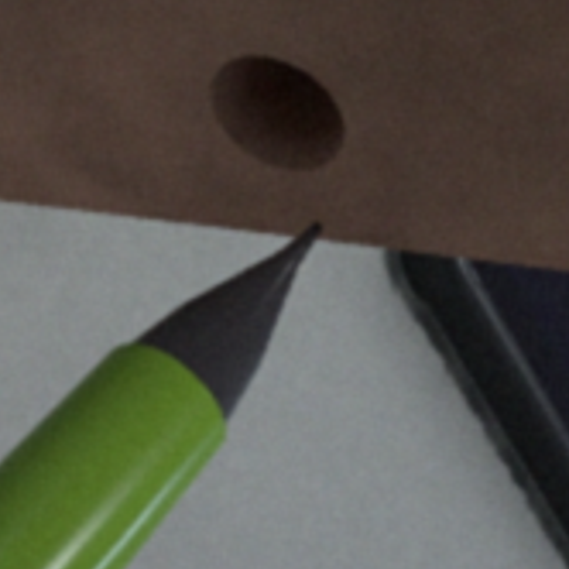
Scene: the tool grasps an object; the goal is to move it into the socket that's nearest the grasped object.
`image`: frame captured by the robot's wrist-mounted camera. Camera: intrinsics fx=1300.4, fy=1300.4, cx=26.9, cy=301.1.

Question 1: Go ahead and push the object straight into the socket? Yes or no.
No. Tilt the object's back end 8° right, pivoting on its leading end. Move the object 6.8 mm left and 2.8 mm toward the camera. Then slide it straight in.
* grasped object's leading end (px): [317, 226]
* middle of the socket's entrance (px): [275, 115]
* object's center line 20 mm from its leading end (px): [156, 409]
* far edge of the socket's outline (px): [251, 156]
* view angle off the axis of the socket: 49°
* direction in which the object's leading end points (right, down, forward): [0.63, -0.62, 0.48]
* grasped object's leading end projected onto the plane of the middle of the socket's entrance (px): [342, 185]
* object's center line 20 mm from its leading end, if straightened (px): [187, 436]
